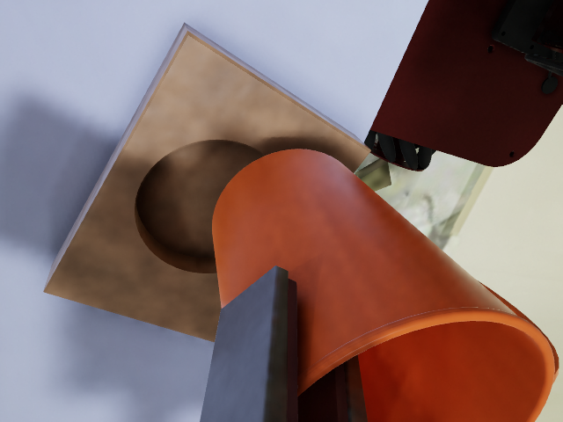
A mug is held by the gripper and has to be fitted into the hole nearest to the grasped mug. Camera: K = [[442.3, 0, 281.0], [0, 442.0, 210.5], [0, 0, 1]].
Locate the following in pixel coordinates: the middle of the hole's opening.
(215, 212)

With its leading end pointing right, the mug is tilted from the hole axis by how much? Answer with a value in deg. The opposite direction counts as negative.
-1

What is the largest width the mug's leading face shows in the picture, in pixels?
155 px

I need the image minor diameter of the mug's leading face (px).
126 px

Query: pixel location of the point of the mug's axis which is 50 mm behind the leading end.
(328, 293)

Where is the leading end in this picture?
(288, 220)

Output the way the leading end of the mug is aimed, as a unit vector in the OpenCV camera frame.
[-0.26, -0.49, 0.83]

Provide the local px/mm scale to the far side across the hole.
1.9

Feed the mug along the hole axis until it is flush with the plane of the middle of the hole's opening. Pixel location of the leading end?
(279, 201)

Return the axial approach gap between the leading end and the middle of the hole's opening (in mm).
17.0 mm
